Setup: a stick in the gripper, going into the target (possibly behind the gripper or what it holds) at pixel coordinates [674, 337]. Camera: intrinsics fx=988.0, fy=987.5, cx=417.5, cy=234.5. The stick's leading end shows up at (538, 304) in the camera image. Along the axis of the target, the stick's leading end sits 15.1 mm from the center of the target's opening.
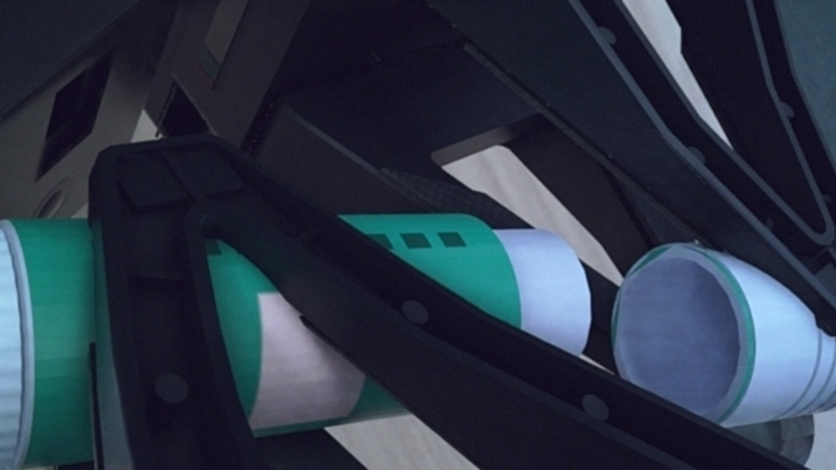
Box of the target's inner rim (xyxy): [618, 257, 739, 419]
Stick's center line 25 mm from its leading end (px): (374, 316)
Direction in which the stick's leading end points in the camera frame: [0.84, -0.02, 0.54]
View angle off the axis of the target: 44°
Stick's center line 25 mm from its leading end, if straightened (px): (373, 313)
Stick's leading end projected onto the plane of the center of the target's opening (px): (623, 299)
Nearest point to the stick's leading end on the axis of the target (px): (588, 344)
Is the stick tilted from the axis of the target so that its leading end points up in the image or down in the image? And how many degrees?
1° up
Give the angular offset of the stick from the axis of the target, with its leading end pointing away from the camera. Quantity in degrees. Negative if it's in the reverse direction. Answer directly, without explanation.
1
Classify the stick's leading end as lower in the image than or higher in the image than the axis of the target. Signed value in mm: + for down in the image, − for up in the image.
-6
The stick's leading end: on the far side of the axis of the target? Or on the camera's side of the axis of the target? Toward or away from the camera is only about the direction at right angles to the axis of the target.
Far side
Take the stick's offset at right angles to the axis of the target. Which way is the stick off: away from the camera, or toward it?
away
